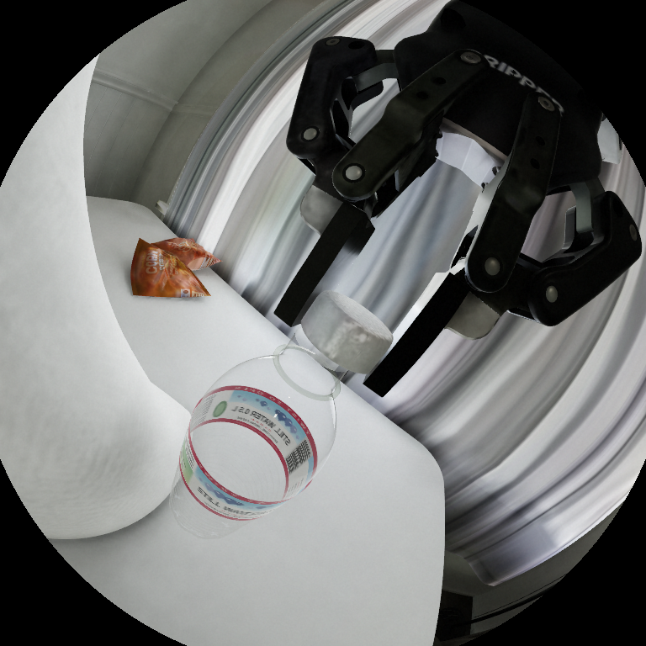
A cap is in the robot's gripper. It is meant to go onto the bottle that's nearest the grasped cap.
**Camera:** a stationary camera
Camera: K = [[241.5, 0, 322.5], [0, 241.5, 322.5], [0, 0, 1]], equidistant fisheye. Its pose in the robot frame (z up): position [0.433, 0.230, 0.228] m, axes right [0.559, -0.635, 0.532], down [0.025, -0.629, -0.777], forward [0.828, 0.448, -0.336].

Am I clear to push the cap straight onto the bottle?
No. Shift the cap 3.0 mm left and 3.3 mm to the far side. Then push it straight on.

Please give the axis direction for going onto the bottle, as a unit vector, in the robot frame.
[0.00, 0.00, -1.00]

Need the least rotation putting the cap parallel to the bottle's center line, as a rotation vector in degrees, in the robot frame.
[1, -1, 0]

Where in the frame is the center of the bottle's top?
(324, 348)

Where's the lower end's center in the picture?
(339, 343)

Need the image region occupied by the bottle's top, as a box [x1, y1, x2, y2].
[295, 327, 351, 372]

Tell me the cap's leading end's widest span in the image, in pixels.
90

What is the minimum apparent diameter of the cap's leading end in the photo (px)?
32

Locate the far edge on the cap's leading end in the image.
(346, 332)

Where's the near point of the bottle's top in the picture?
(314, 360)

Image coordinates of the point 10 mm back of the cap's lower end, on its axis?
(357, 318)

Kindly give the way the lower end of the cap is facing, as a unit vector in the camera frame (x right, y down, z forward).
[-0.53, 0.79, 0.32]

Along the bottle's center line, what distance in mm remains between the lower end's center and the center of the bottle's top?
6.0 mm

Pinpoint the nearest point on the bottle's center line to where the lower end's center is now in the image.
(333, 335)

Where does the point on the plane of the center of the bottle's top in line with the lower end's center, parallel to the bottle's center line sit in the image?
(328, 357)
